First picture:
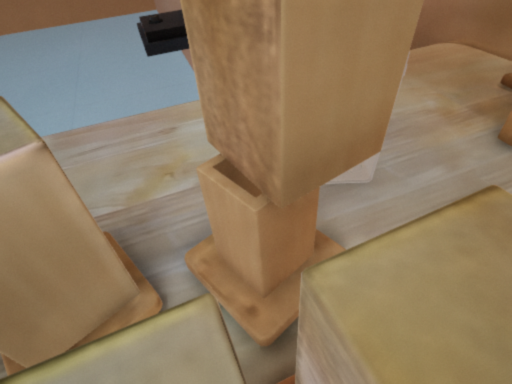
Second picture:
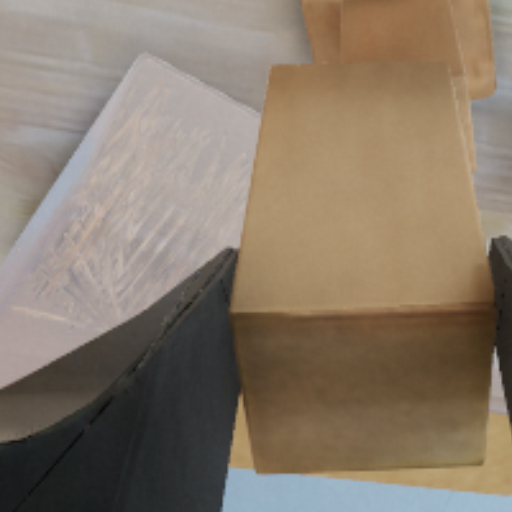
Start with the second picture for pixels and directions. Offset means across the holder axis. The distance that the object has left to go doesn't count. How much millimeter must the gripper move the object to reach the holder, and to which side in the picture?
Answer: 12.2 mm to the right
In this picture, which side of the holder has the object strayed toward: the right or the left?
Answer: It has strayed toward the left.
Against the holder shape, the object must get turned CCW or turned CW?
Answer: CCW
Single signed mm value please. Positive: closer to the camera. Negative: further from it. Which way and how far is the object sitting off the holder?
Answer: 2.7
